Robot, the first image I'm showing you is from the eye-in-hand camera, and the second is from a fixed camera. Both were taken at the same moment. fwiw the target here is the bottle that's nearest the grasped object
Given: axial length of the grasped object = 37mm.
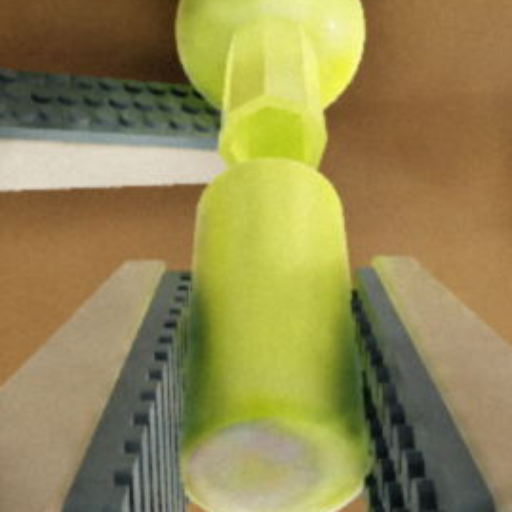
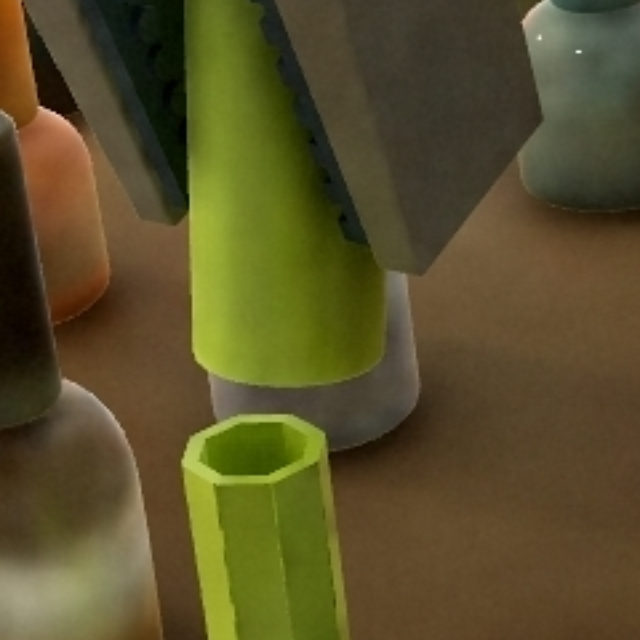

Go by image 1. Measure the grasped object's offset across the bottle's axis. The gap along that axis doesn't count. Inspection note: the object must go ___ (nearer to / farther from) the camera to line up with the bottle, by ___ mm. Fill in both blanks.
Nearer to, 5.8 mm

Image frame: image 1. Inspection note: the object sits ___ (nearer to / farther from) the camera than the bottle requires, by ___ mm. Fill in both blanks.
Farther from, 5.8 mm

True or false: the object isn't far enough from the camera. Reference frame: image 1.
False

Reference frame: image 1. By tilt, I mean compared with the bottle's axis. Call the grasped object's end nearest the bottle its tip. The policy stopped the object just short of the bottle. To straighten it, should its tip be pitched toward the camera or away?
Its tip should be pitched away from the camera.

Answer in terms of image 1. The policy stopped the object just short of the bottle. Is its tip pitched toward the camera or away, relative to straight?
Its tip is pitched toward the camera.
